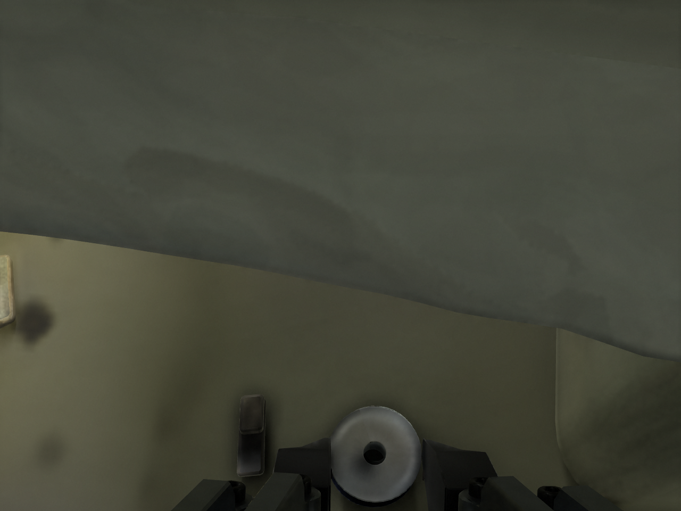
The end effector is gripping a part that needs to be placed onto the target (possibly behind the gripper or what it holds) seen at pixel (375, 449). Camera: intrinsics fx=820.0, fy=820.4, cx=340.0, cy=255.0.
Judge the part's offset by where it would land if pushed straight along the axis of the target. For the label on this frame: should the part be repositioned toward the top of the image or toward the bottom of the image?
Top
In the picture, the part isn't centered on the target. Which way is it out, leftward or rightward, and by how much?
Leftward, 1.0 mm
